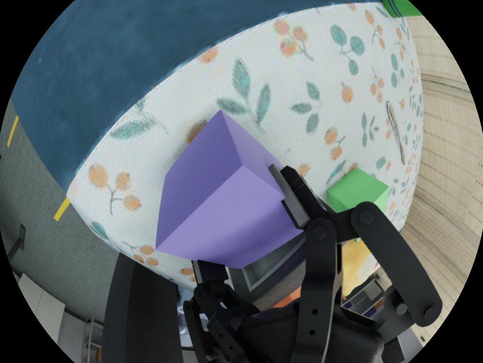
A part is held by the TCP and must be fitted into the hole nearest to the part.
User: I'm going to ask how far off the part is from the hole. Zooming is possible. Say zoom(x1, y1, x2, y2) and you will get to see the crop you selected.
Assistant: zoom(120, 93, 390, 363)
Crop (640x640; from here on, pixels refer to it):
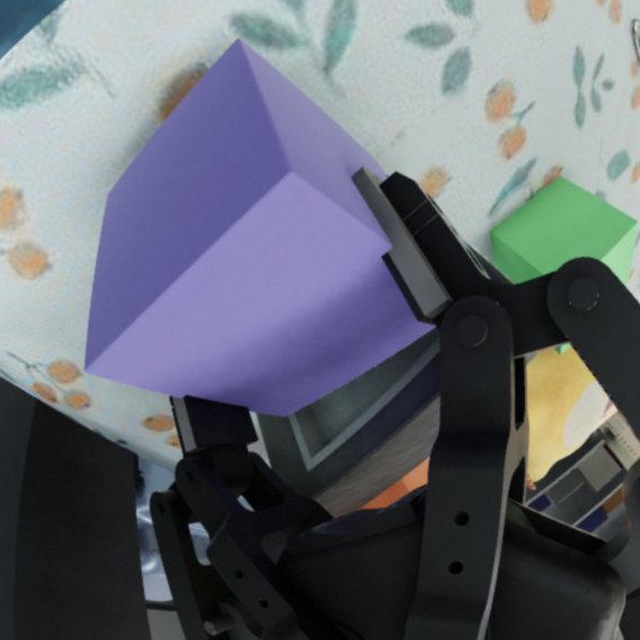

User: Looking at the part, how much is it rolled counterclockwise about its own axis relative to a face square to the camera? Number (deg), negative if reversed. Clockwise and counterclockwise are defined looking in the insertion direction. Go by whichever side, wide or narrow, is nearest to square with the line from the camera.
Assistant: -33

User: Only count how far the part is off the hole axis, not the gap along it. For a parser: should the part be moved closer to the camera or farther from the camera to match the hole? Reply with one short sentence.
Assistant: It should be moved farther from the camera.

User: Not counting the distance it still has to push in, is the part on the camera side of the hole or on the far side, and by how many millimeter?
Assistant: On the camera side, 1.5 mm.

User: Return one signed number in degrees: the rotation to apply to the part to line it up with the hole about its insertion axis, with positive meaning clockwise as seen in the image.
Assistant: -12

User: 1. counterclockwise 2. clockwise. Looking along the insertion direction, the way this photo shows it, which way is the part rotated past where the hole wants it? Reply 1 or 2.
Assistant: 2

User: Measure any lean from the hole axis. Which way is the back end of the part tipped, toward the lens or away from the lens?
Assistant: Toward the lens

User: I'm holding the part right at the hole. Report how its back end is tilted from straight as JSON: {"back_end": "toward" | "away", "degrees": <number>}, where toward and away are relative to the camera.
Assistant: {"back_end": "toward", "degrees": 9}

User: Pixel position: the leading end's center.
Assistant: (335, 284)

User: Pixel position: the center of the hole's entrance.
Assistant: (340, 323)

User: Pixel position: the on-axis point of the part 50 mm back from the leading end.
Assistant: (223, 223)

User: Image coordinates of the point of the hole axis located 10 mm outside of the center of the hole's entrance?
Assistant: (320, 315)

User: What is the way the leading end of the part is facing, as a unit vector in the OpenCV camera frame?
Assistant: [0.68, 0.44, 0.59]

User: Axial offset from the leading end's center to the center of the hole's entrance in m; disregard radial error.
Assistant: 0.0106 m

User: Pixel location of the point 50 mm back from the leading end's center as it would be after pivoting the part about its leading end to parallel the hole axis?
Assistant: (210, 224)

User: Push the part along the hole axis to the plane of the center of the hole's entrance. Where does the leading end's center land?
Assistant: (356, 293)
